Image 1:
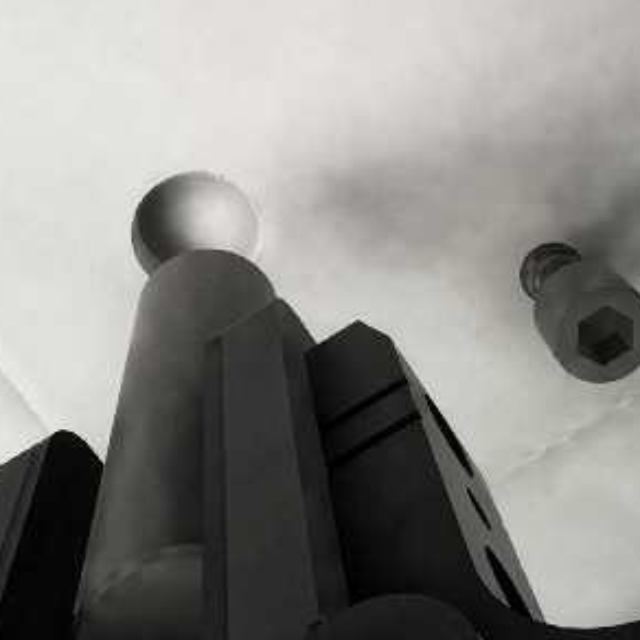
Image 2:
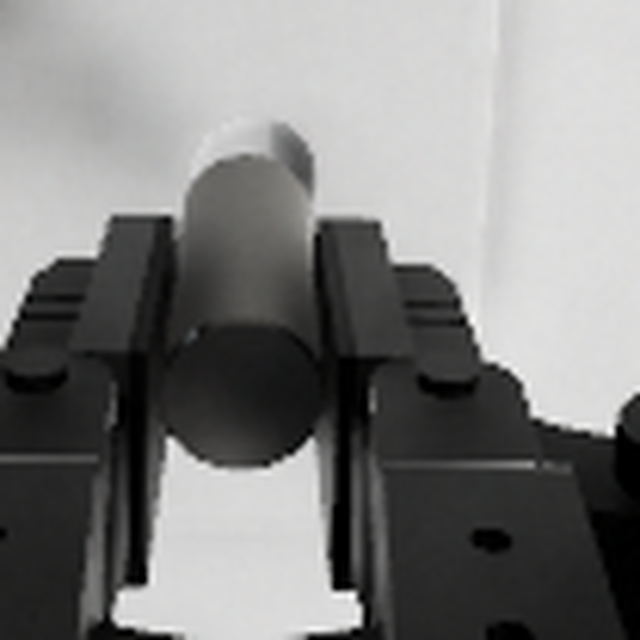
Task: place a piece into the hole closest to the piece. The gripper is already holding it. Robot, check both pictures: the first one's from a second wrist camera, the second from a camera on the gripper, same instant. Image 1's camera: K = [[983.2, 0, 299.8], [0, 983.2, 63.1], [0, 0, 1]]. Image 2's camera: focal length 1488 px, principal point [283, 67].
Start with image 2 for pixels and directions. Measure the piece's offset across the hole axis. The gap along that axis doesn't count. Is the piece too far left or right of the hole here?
left
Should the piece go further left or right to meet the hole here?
right
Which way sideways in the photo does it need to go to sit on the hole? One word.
right
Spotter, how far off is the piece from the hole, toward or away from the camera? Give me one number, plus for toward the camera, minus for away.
+2.3 mm
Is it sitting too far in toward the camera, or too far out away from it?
Too far in toward the camera
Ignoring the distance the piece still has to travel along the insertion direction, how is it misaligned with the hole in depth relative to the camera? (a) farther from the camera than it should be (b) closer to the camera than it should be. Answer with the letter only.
b
